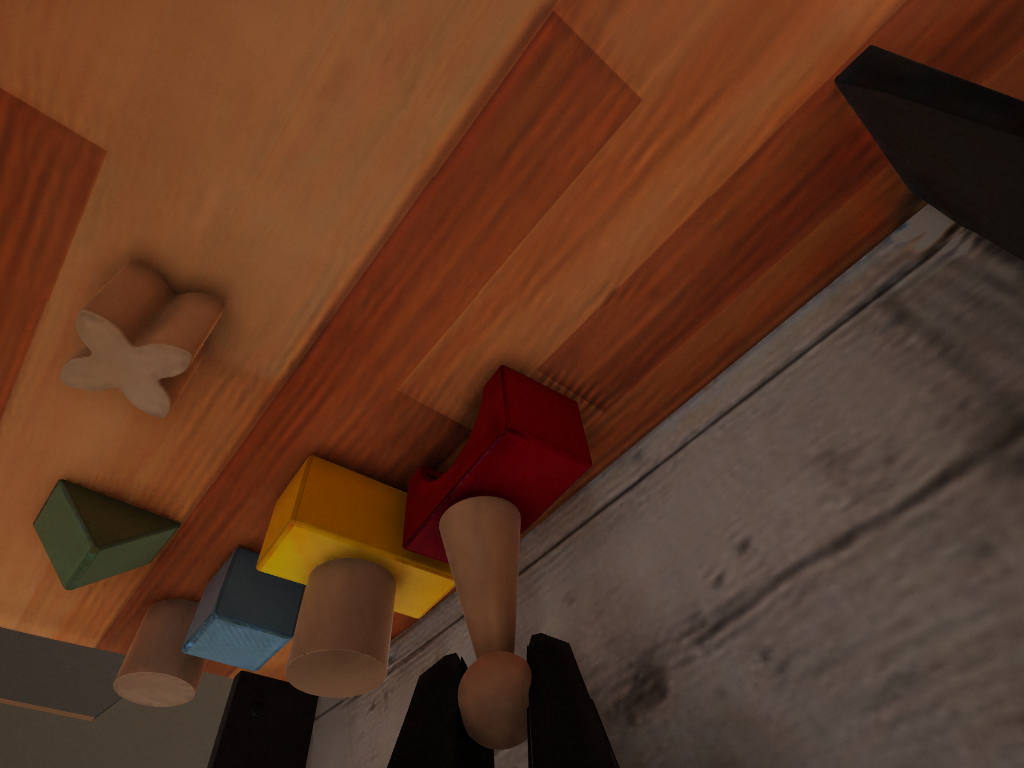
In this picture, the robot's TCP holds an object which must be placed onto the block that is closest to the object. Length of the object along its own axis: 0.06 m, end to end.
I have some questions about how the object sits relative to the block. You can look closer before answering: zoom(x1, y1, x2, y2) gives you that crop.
zoom(310, 248, 830, 768)
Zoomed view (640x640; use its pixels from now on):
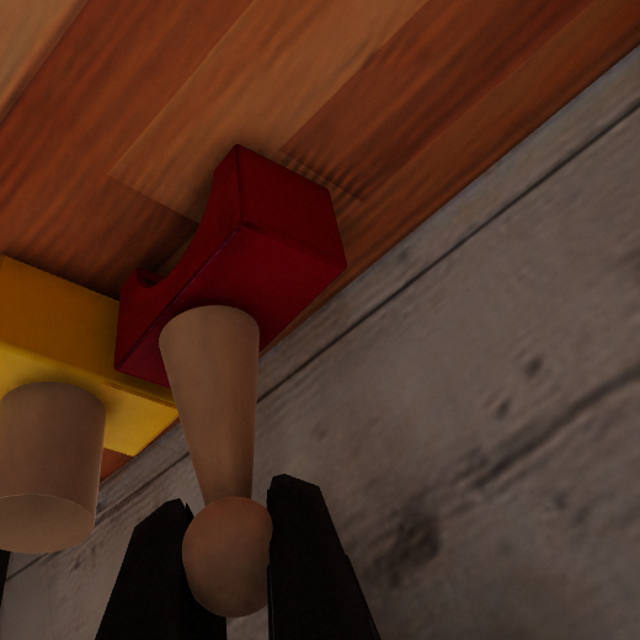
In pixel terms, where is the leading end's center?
(209, 336)
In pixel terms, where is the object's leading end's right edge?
(259, 331)
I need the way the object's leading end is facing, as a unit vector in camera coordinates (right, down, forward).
[-0.14, -0.63, 0.76]
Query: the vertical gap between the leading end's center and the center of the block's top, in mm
2 mm
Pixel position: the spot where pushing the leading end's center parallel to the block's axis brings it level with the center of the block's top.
(209, 329)
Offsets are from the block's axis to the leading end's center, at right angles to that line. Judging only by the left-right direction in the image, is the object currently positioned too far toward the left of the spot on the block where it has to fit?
Yes
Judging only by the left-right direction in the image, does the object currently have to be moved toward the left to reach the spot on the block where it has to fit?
No
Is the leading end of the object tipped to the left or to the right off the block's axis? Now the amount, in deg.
Left, 4°
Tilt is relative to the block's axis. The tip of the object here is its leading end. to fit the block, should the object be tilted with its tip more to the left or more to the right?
right
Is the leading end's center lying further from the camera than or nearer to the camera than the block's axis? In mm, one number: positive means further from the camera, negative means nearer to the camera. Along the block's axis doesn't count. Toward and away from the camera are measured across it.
2
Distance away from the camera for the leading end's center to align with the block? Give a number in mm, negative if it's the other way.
-2
